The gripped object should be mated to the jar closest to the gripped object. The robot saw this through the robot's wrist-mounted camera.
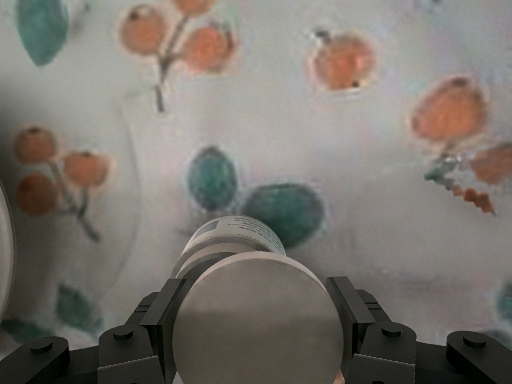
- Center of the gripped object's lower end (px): [258, 329]
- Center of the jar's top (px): [226, 309]
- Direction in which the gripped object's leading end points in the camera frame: [0.02, -0.04, 1.00]
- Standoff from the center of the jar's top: 13.9 mm
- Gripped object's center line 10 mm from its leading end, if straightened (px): [257, 345]
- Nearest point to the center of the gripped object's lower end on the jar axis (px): [223, 328]
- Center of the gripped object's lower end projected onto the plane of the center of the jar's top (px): [258, 309]
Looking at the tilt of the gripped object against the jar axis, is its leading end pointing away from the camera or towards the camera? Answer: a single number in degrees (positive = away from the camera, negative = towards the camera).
8
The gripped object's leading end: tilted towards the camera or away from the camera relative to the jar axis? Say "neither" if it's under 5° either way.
Away
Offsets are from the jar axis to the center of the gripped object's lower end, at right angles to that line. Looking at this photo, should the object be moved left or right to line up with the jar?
It should be moved left.
